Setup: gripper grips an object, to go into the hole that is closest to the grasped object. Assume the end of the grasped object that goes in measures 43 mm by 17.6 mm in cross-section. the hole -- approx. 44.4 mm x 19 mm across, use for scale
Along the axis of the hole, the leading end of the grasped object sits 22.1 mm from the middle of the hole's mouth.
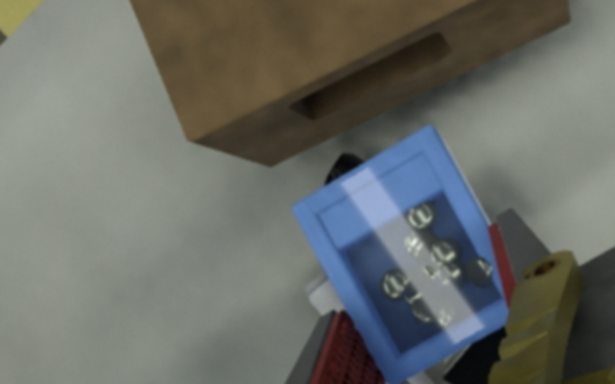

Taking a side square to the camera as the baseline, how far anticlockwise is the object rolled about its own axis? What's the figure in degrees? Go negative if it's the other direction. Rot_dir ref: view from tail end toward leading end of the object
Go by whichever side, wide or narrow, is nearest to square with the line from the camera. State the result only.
9
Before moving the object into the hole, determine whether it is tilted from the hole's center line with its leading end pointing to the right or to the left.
left
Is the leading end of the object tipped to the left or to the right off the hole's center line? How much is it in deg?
6 deg left
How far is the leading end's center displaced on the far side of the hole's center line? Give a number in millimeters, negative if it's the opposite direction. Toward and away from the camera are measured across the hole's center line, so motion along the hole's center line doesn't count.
-0.2
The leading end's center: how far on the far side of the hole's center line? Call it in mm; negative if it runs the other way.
-0.2
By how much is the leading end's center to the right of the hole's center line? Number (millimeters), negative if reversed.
-10.5
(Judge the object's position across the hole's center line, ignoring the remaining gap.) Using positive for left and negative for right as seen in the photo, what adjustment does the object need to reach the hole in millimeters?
-10.5 mm
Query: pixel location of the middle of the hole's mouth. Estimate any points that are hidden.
(372, 78)
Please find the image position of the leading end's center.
(367, 169)
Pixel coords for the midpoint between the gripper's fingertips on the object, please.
(436, 302)
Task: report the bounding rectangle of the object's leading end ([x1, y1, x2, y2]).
[287, 121, 441, 212]
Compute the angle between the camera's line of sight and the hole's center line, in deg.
70
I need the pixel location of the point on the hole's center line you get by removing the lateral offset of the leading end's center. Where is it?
(403, 154)
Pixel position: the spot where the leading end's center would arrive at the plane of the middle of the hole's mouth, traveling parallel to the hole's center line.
(335, 93)
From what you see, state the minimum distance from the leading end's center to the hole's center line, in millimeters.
10.5
